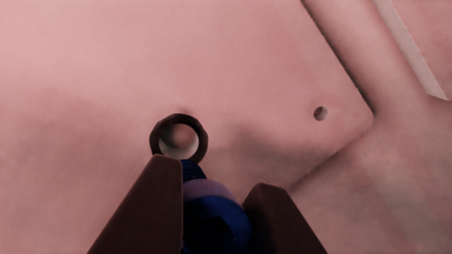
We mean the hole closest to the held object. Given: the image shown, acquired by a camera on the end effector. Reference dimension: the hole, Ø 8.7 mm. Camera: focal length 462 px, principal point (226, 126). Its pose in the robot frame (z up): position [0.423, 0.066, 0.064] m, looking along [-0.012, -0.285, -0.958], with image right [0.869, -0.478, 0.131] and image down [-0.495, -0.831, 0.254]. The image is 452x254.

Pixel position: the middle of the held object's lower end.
(182, 178)
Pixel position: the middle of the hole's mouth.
(178, 142)
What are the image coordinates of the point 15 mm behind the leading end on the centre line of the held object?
(194, 206)
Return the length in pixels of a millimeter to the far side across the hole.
4.3
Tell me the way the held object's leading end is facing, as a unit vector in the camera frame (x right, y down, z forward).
[-0.21, -0.19, 0.96]
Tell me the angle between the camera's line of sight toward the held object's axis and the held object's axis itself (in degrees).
19 deg
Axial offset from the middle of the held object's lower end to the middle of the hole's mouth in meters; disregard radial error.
0.0155 m
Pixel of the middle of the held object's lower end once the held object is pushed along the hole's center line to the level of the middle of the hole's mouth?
(179, 153)
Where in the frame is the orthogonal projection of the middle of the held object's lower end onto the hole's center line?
(181, 166)
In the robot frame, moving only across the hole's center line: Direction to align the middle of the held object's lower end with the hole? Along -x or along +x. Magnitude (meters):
+x, 0.0011 m
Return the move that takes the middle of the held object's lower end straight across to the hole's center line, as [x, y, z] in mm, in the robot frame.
[1.1, 2.3, 0.0]
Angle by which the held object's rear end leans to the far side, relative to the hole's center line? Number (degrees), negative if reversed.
-3
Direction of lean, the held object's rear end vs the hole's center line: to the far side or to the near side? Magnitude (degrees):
Near side, 3 deg
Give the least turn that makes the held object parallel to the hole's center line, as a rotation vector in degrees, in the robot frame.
[1, -6, 0]
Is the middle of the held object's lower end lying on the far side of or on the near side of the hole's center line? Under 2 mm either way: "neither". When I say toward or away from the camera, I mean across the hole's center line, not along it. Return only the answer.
Far side
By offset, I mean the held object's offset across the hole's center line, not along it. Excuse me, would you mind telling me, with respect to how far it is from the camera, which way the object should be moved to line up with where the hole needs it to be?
Nearer the camera
